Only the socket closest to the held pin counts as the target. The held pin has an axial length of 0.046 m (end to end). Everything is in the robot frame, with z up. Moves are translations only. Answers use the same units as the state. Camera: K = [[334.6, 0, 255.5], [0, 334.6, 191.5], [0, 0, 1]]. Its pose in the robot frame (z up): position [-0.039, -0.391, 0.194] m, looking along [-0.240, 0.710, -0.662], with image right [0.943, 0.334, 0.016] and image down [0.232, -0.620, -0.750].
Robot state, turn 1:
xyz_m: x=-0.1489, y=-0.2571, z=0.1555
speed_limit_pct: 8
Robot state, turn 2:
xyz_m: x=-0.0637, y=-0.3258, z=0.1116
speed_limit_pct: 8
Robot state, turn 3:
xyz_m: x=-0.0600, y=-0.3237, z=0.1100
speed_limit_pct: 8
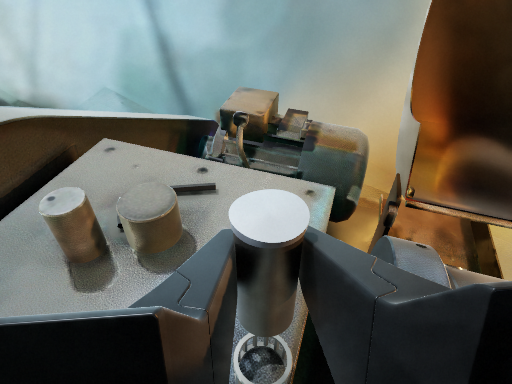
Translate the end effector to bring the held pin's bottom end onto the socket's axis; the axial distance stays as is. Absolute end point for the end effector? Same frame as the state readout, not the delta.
x=-0.0593, y=-0.3258, z=0.1100
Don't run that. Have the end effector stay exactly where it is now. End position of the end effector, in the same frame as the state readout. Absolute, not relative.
x=-0.0600, y=-0.3237, z=0.1100
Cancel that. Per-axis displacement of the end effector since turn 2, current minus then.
x=0.0037, y=0.0021, z=-0.0016
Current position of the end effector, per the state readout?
x=-0.0600, y=-0.3237, z=0.1100
